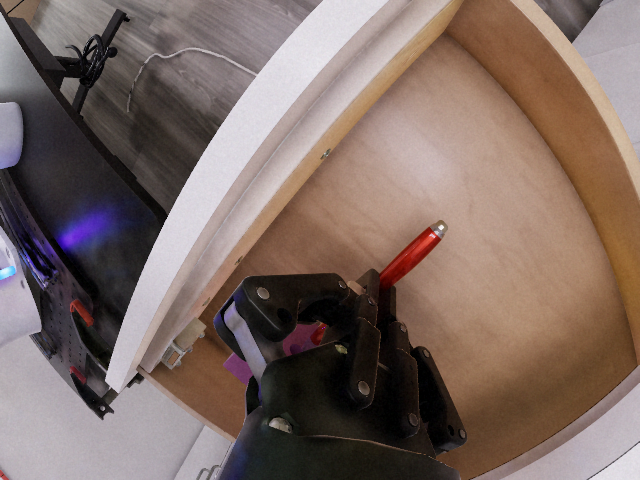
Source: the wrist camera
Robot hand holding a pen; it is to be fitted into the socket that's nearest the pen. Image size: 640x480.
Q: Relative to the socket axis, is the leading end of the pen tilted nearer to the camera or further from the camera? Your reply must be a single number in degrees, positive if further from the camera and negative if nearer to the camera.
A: 0
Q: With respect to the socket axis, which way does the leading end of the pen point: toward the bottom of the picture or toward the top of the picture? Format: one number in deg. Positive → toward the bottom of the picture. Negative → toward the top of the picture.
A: 0
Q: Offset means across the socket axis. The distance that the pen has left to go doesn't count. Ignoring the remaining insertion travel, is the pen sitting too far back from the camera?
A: Yes.
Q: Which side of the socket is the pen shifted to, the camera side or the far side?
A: The far side, 3.3 mm.
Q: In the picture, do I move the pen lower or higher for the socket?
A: Move it higher in the picture.
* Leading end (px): (302, 350)
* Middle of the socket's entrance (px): (297, 351)
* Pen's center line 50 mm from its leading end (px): (348, 312)
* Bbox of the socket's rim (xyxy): [289, 343, 304, 359]
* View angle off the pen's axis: 51°
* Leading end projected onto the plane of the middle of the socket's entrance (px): (300, 351)
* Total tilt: 0°
